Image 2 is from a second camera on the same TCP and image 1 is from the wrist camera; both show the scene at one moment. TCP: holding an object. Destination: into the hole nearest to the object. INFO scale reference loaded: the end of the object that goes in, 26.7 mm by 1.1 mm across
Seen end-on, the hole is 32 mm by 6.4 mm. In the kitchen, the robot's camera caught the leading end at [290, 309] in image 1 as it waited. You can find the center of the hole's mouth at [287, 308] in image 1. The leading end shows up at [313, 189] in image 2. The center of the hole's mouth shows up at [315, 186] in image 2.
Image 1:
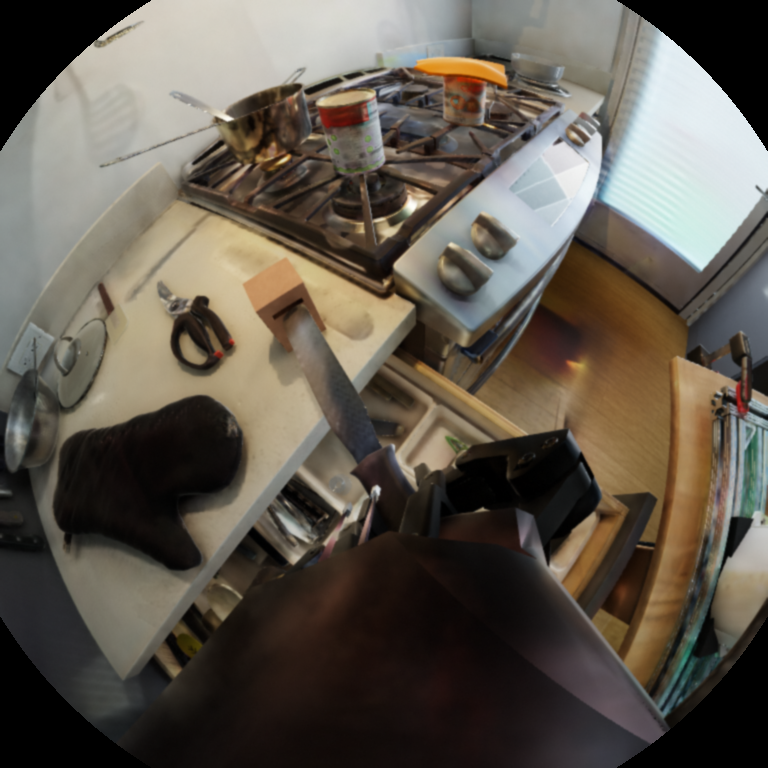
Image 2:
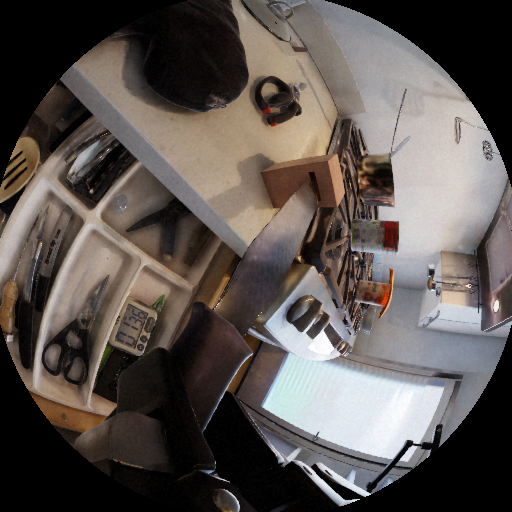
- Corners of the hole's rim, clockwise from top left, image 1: [271, 316], [301, 297], [304, 301], [273, 320]
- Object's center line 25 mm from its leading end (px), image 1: [299, 326]
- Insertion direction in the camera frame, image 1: [-0.54, -0.76, 0.35]
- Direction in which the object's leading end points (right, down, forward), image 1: [-0.49, -0.71, 0.51]
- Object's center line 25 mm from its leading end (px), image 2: [309, 197]
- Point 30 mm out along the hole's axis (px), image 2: [304, 198]
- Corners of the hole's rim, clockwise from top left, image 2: [308, 172], [314, 171], [321, 201], [315, 201]
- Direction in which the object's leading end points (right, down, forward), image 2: [0.43, -0.61, 0.66]
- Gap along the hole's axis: 2 mm
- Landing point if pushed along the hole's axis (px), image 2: [314, 188]
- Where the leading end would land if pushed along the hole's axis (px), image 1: [289, 308]
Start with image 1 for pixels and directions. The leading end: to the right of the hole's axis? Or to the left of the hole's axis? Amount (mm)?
2 mm right
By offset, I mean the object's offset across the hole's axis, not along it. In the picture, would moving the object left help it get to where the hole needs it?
Yes
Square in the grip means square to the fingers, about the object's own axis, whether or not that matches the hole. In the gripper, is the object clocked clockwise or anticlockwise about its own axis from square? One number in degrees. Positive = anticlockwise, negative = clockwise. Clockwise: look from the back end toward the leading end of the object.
5
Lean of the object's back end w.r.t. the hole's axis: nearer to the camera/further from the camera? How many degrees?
10 deg nearer
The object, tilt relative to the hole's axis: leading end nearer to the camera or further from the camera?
Further
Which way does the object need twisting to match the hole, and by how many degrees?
Clockwise, 13°
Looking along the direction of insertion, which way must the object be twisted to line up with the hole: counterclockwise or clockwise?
clockwise
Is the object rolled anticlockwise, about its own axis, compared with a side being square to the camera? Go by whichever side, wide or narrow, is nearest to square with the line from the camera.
Yes
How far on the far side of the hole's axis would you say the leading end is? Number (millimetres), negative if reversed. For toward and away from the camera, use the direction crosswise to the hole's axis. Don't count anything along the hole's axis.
2
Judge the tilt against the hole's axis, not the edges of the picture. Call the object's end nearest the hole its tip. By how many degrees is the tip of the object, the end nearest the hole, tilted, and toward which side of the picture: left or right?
2° to the right
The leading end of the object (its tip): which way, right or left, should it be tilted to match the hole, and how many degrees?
Left, 2°
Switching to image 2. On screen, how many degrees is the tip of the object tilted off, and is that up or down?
6°, down
